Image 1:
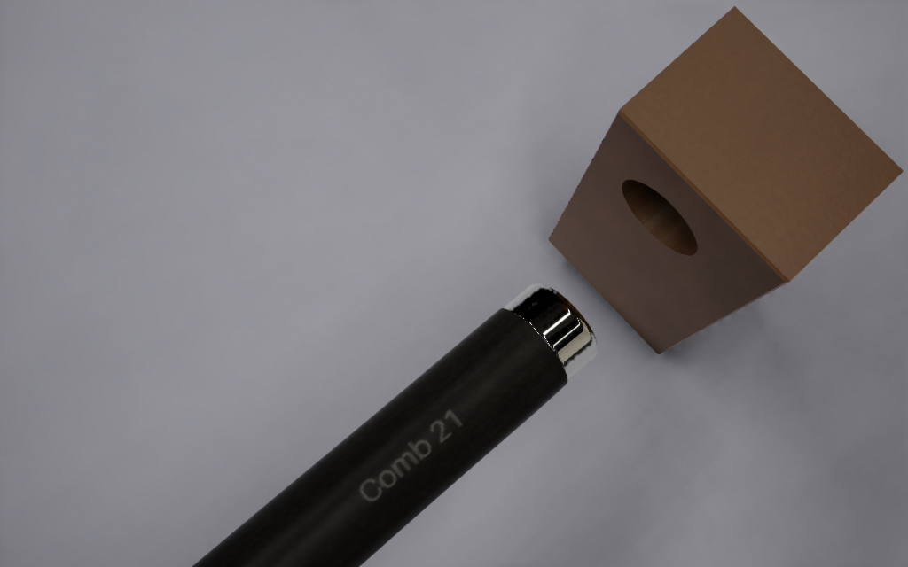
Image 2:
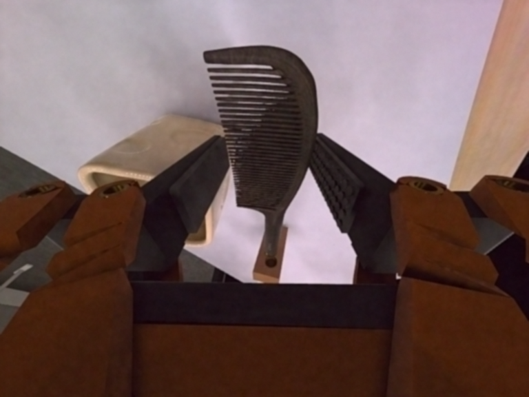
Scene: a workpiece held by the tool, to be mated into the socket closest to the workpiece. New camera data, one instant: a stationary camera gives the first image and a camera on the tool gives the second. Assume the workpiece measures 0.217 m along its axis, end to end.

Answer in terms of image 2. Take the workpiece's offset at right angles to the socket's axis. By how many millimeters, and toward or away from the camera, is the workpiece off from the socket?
2.9 mm away from the camera.
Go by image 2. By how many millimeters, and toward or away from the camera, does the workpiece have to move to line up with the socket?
2.9 mm toward the camera.
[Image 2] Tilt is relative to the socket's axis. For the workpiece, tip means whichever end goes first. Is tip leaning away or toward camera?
away
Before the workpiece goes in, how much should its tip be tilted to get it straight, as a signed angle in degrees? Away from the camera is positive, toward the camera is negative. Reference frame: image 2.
-7°
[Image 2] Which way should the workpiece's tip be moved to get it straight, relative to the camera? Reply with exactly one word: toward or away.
toward
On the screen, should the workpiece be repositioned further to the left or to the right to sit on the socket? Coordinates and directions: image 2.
It should be repositioned further to the right.
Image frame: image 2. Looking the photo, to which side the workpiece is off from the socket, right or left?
Left
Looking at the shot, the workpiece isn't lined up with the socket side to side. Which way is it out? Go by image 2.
Left
